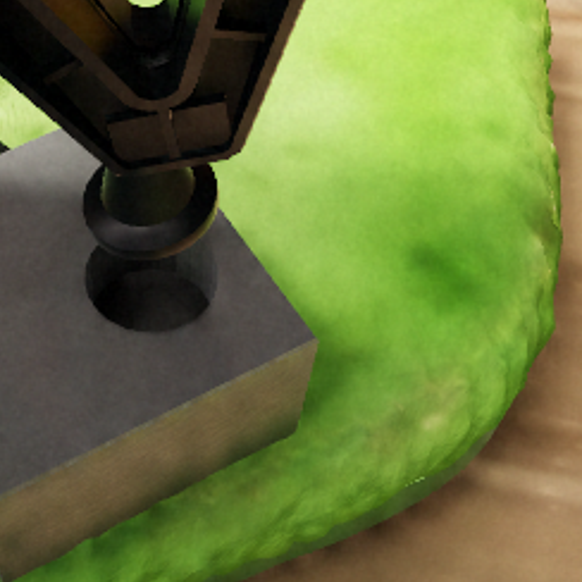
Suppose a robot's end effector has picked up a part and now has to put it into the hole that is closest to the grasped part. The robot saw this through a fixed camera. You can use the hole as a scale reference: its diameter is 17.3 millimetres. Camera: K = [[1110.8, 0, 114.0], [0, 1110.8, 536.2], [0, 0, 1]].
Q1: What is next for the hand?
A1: Swing the part's back end 9° right, pivoting on its leading end. Move the part 2 mm to the far side. Then slide it straight in.
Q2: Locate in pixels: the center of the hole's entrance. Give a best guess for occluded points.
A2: (151, 275)
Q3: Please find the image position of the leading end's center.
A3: (152, 210)
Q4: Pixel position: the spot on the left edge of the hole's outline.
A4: (84, 276)
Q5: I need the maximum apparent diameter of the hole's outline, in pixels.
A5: 135
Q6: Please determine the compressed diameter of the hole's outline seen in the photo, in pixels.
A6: 111
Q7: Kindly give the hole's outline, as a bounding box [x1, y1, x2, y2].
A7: [84, 222, 218, 332]
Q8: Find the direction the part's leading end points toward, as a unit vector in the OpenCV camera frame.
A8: [0.19, 0.40, 0.90]
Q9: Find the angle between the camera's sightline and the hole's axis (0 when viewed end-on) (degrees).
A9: 37
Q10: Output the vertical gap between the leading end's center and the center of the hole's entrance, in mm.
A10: 15
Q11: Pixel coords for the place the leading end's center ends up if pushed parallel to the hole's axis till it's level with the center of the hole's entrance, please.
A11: (152, 285)
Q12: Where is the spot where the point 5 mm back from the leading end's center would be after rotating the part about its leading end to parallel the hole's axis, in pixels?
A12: (153, 181)
